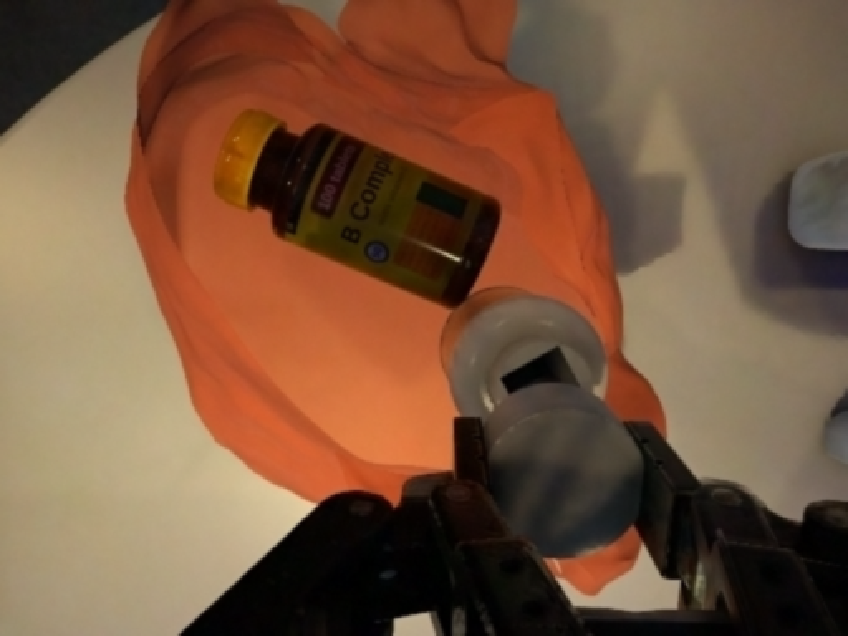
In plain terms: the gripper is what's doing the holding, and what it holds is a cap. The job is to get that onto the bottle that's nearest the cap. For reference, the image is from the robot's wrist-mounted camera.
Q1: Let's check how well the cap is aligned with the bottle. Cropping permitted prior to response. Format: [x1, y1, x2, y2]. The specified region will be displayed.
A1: [380, 310, 660, 590]
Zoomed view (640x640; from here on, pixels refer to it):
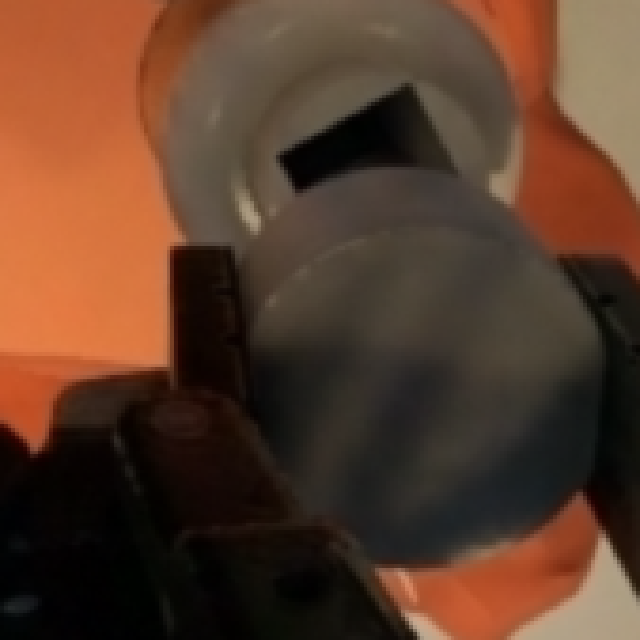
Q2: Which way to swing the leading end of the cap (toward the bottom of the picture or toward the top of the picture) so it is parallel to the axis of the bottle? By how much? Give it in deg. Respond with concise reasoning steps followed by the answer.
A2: Leading end at (391, 322)
10 mm back along its center line: (406, 364)
If it were straight, that would be at (412, 351)
The difference has a component of 14.1 px toward the bottom of the picture
At about 8.93 px/mm, that's 14.1 / 8.93 = 1.6 mm
Its tail end leans asin(1.6 / 10) = 9° that way, so its leading end points toward the top of the picture
So: Down, 9°
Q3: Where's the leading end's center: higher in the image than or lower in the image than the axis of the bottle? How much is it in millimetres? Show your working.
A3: Leading end at (391, 322), bottle at (378, 184)
Gap along the axis ≈ 33.9 mm
Pushed straight on, it lands at (334, 246)
Its miss has a component of 61.0 px toward the bottom of the picture
Scale that way ≈ 7.09 px/mm
Offset = 61.0 / 7.09 = 8.6 mm
So: Lower, 8.6 mm
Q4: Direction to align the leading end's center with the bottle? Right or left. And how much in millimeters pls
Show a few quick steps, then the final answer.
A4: Leading end at (391, 322), bottle at (378, 184)
Gap along the axis ≈ 33.9 mm
Pushed straight on, it lands at (334, 246)
Its miss has a component of 43.4 px left
Scale that way ≈ 7.18 px/mm
Offset = 43.4 / 7.18 = 6.0 mm
So: Right, 6.0 mm
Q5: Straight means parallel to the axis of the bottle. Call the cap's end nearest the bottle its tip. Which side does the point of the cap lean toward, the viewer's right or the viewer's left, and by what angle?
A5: The viewer's right, 4°
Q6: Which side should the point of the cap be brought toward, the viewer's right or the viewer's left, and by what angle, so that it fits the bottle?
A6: The viewer's left, 4°
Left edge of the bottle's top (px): (265, 185)
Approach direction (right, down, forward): [-0.04, -0.10, 0.99]
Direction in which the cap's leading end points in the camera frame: [0.03, -0.26, 0.97]
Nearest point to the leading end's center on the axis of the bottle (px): (445, 248)
